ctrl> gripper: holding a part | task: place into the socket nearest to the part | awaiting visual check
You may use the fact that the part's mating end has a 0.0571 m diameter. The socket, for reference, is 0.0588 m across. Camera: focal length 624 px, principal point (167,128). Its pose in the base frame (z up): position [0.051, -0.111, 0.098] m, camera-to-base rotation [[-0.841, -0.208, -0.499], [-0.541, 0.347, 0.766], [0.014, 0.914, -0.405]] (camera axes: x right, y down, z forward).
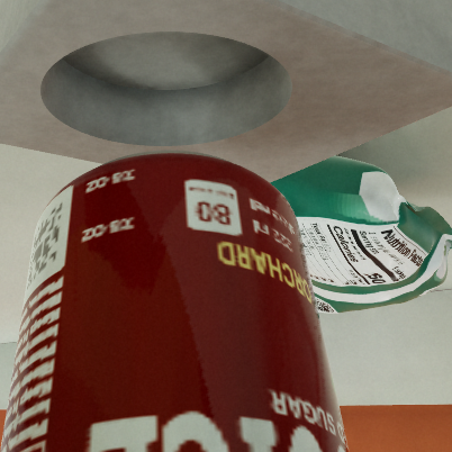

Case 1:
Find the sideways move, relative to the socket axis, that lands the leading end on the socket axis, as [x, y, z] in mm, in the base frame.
[1.9, -3.7, 0.0]
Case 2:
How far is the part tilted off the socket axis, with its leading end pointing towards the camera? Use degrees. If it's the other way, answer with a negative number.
-22
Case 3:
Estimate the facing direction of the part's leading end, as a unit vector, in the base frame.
[-0.19, 0.33, -0.93]
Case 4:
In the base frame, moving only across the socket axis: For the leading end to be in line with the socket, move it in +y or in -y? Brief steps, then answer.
Move right ≈ 0.4 mm, along [-0.84, -0.54, 0.00]
Move away from the camera ≈ -4.1 mm, along [-0.54, 0.84, 0.00]
y: 0.4 × -0.54 + -4.1 × 0.84 = -3.7 mm
Answer: -y
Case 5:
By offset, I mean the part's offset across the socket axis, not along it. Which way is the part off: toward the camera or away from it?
Away from the camera, 4.1 mm.
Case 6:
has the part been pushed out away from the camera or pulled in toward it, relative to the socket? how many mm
pushed out away from the camera, 4.1 mm
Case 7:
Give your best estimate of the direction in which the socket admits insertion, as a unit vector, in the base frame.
[0.00, 0.00, -1.00]
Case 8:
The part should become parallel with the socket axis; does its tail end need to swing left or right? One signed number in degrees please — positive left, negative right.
1
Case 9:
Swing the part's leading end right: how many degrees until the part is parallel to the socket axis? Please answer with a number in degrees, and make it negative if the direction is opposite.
1
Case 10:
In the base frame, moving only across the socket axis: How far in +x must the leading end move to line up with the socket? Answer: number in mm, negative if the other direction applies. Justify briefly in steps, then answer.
Move right ≈ 0.4 mm, along [-0.84, -0.54, 0.00]
Move away from the camera ≈ -4.1 mm, along [-0.54, 0.84, 0.00]
x: 0.4 × -0.84 + -4.1 × -0.54 = 1.9 mm
Answer: 1.9
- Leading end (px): (166,223)
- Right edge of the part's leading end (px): (275,219)
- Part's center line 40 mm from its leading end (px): (172,402)
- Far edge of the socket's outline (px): (166,146)
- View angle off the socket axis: 63°
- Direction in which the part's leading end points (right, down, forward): [-0.03, -0.69, 0.72]
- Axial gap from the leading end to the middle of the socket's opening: 29.0 mm
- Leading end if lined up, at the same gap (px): (168,218)
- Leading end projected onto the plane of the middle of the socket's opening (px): (164,106)
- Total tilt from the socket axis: 22°
